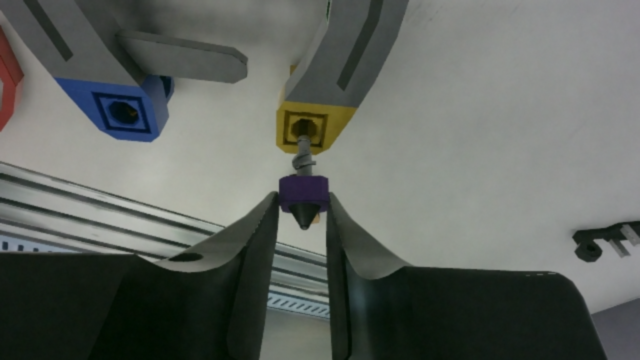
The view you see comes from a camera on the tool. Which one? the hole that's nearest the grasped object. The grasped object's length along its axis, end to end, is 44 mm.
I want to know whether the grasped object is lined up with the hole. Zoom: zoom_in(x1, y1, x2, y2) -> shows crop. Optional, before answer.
zoom_in(250, 80, 350, 180)
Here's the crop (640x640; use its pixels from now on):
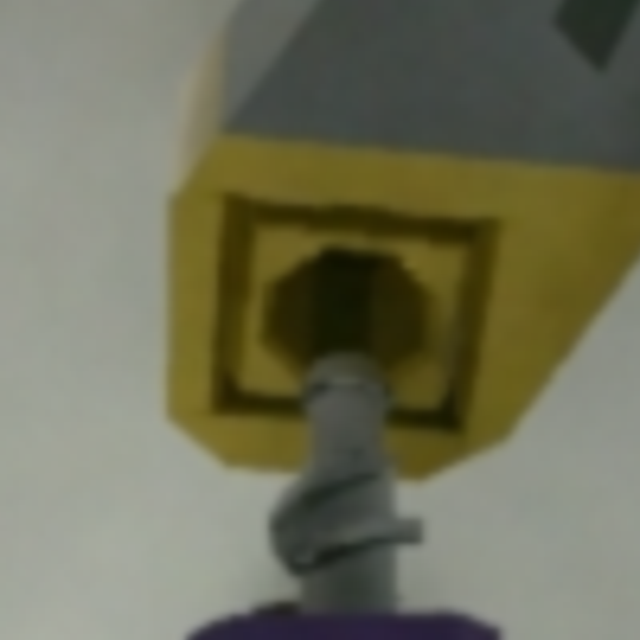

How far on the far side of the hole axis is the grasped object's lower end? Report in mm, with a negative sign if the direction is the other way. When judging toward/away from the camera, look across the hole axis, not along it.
0.2

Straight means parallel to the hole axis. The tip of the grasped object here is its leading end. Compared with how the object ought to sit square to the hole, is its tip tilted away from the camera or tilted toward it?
Toward it

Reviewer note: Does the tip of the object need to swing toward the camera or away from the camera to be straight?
The tip needs to swing 24° away from the camera.

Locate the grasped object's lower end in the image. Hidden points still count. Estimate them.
(346, 367)

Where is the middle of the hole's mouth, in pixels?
(350, 322)

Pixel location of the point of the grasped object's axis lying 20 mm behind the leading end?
(348, 620)

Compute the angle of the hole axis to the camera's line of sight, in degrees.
37°

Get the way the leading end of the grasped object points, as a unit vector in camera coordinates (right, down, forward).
[-0.02, -0.94, 0.34]

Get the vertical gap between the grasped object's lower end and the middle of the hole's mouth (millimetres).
5.1 mm

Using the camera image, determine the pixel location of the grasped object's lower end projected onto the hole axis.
(350, 364)

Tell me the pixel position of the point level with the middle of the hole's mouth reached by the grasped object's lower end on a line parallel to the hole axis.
(346, 325)
